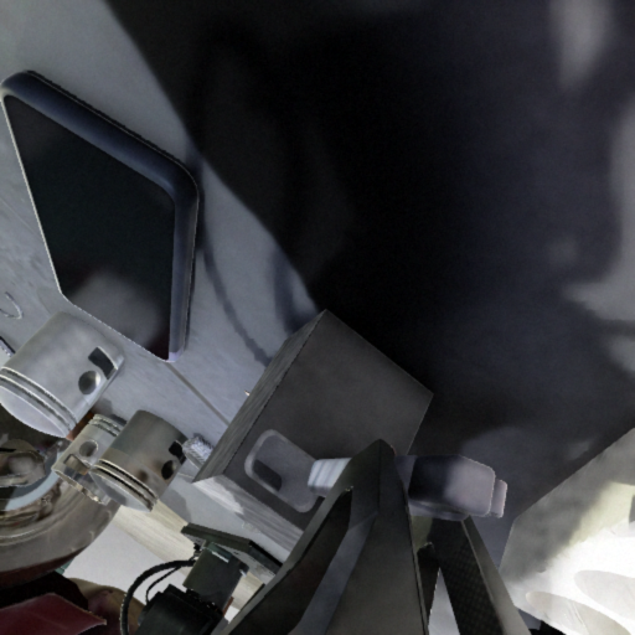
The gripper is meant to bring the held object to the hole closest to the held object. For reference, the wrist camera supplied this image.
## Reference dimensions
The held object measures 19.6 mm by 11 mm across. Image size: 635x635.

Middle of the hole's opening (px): x=287, y=470
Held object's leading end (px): x=333, y=483
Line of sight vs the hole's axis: 23°
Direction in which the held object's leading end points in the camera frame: [-0.37, 0.25, 0.89]
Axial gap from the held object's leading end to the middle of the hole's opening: 4 mm
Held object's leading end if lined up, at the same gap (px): x=291, y=469
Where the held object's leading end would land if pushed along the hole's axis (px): x=329, y=483
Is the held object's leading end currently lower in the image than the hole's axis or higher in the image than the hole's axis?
Lower
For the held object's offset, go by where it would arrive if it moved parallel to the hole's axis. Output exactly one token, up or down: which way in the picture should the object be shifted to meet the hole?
up
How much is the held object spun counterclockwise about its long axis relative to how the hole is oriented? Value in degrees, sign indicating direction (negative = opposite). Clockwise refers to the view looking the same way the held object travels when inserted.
15
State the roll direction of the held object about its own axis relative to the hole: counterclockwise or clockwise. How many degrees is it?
15° counterclockwise
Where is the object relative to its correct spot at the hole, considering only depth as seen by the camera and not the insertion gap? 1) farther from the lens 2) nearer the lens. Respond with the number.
1
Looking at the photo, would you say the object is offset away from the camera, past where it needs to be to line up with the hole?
Yes
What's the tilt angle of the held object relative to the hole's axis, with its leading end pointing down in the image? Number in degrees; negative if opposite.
-4
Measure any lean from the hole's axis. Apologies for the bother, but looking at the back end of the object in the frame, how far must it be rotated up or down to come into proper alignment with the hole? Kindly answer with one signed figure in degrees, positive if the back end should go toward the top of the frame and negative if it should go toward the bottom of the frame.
+4°
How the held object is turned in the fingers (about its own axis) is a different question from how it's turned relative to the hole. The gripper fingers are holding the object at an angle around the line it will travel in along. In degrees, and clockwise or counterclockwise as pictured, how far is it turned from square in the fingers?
14 degrees, counterclockwise
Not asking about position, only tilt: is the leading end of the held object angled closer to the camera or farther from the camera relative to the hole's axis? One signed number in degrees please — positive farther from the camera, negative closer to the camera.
4
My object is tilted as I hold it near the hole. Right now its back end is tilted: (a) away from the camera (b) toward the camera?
b
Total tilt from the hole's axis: 6°
